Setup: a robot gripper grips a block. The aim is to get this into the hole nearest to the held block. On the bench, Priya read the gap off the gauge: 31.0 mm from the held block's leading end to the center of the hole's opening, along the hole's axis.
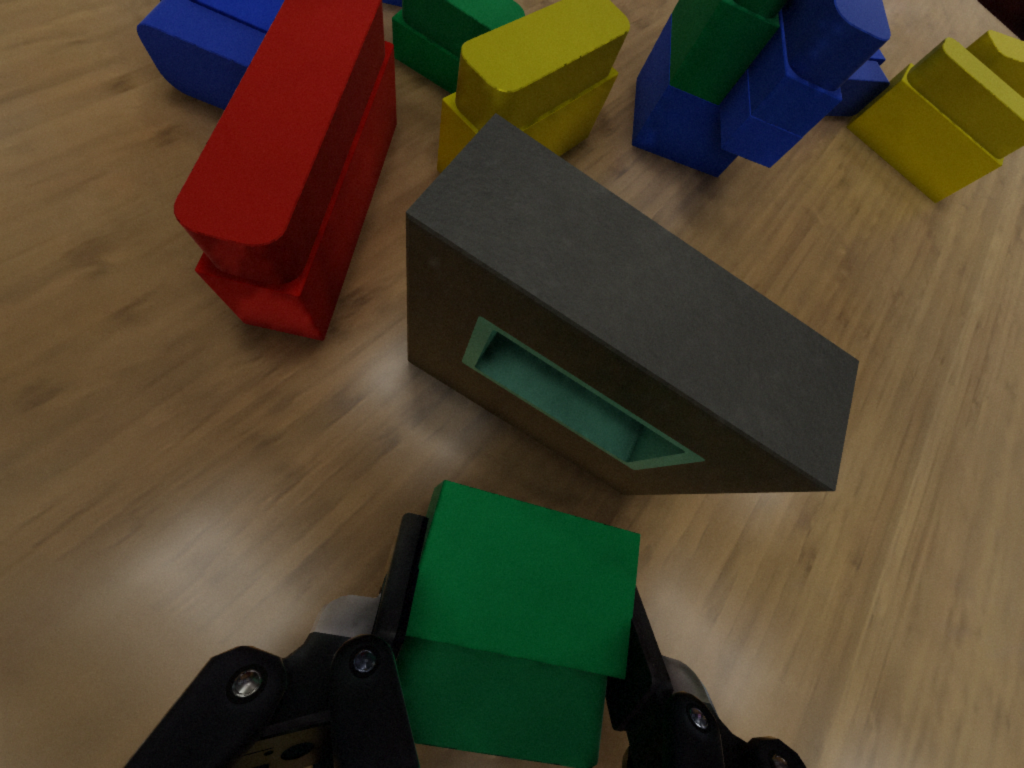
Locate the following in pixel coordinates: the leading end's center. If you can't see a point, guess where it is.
(531, 509)
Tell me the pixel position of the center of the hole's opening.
(569, 405)
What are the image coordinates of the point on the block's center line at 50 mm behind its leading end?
(494, 690)
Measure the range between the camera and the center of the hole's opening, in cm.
12.2 cm
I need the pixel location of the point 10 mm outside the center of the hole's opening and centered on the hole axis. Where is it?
(555, 432)
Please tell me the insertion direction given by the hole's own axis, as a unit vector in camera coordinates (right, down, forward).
[0.47, -0.80, 0.37]
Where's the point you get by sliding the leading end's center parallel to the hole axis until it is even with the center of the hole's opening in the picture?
(570, 430)
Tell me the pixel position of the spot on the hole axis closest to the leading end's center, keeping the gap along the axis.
(523, 494)
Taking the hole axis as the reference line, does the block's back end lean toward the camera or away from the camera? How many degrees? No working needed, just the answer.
away, 1 degree
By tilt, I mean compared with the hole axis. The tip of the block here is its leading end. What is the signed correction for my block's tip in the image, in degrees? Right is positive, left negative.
15°
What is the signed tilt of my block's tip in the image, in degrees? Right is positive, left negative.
-15°
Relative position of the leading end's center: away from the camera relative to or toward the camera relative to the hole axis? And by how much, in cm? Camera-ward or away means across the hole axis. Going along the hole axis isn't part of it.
away, 2.02 cm
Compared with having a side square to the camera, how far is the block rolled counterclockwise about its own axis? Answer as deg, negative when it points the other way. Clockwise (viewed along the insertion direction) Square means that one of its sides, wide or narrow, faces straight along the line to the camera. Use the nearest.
-18
